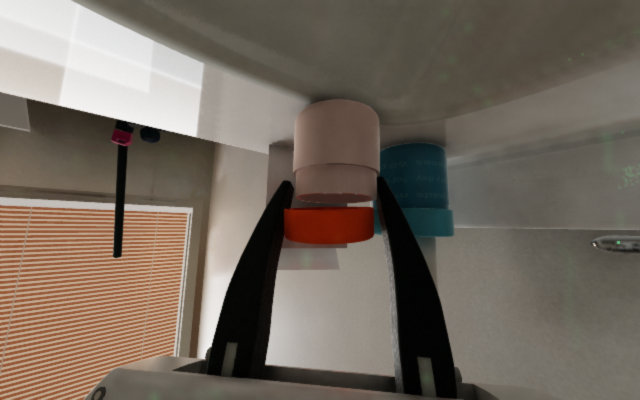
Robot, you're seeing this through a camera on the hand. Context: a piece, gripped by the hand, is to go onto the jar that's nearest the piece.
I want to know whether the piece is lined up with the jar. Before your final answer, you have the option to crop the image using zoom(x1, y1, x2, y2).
zoom(240, 110, 400, 270)
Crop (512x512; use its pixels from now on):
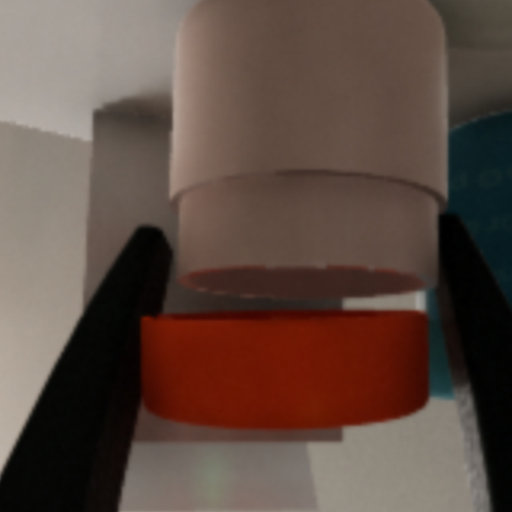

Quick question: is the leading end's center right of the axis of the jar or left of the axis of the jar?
left

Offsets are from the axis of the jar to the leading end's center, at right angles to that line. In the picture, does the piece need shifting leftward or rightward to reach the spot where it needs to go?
It needs shifting rightward.

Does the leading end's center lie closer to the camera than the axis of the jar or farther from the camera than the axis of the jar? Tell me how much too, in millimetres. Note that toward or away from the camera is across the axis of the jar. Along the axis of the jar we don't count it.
Can't tell exactly from this view: somewhere between 4 mm closer and 17 mm farther. A closer look or another angle would help.

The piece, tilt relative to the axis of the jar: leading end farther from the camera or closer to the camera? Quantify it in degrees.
7 deg closer

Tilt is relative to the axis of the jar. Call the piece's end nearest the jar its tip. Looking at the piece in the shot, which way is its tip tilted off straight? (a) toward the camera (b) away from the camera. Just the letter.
a

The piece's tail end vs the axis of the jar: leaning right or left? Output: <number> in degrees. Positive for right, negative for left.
2
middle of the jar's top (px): (305,285)
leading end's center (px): (283,313)
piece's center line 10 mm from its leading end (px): (284,364)
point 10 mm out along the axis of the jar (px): (304,335)
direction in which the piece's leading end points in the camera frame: [-0.02, -1.00, 0.00]
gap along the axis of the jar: 6 mm
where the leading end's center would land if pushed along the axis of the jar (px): (283,284)
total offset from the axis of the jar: 4 mm
